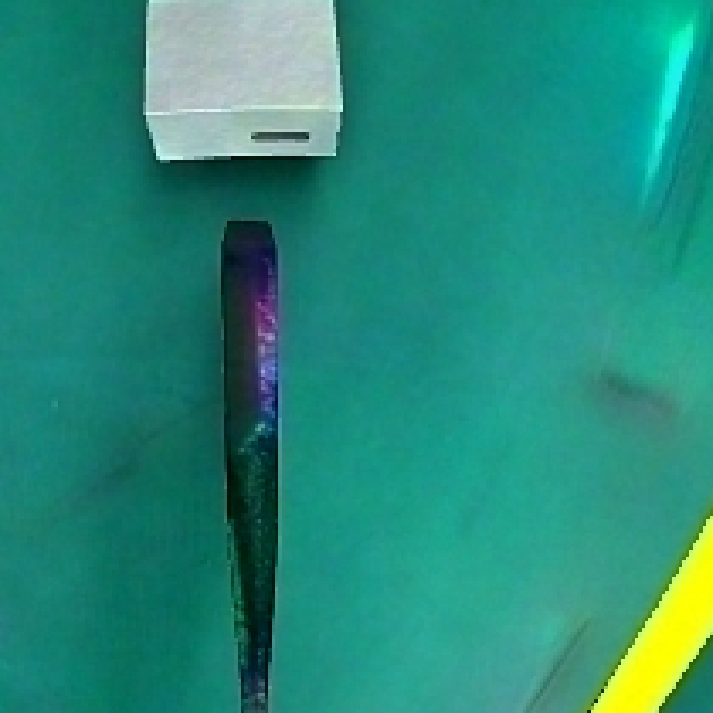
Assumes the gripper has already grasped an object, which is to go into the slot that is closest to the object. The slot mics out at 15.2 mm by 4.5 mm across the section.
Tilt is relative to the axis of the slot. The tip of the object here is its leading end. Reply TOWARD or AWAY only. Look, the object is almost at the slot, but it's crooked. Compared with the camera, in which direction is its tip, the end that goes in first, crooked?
AWAY

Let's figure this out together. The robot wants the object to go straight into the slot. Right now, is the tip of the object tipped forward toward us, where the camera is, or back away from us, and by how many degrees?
Back away from us, 8 degrees.

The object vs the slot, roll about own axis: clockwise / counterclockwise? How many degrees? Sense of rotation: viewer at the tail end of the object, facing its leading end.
Can't tell exactly from this view: probably between 18° clockwise and 11° counterclockwise. A closer look or another angle would help.

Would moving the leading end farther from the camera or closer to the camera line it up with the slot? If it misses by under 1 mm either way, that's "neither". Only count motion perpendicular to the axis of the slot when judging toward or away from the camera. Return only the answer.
farther
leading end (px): (248, 222)
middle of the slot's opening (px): (281, 136)
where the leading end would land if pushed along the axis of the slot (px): (245, 108)
